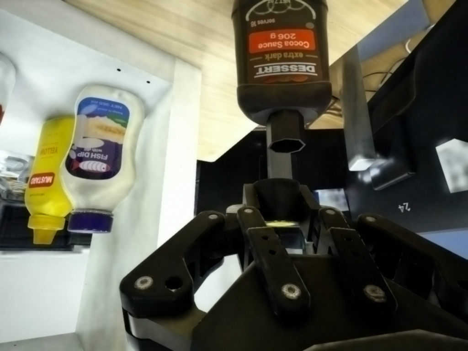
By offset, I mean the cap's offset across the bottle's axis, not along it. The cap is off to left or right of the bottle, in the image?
Left
